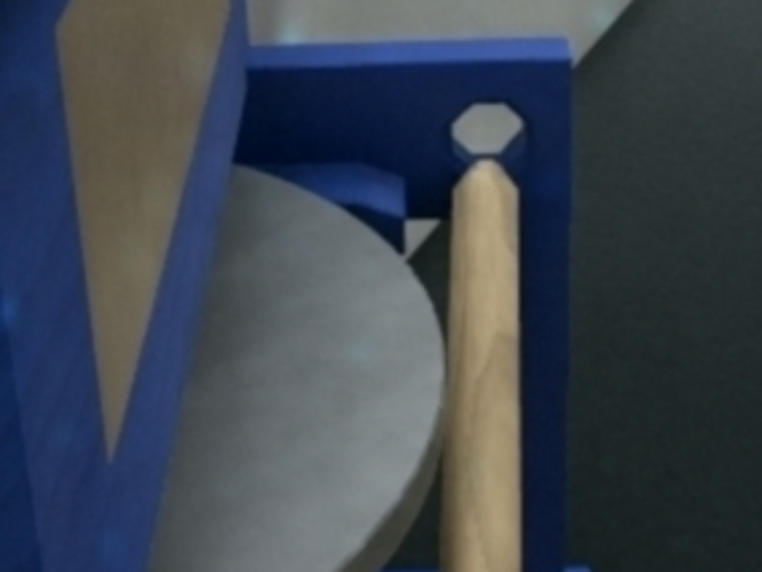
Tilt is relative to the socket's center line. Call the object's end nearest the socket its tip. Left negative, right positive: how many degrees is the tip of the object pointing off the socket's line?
5°
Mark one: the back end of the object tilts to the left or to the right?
left
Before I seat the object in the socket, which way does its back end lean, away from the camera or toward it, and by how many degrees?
Away from the camera, by 14 degrees.
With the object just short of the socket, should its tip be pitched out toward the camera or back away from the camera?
Back away from the camera
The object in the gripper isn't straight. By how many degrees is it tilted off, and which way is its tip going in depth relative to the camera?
14°, tip toward the camera
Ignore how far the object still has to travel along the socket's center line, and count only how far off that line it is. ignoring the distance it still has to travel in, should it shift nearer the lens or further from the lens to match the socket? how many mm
nearer the lens, 2.7 mm
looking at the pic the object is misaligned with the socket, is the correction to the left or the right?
to the right
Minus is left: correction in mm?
0.9 mm
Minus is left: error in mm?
-0.9 mm
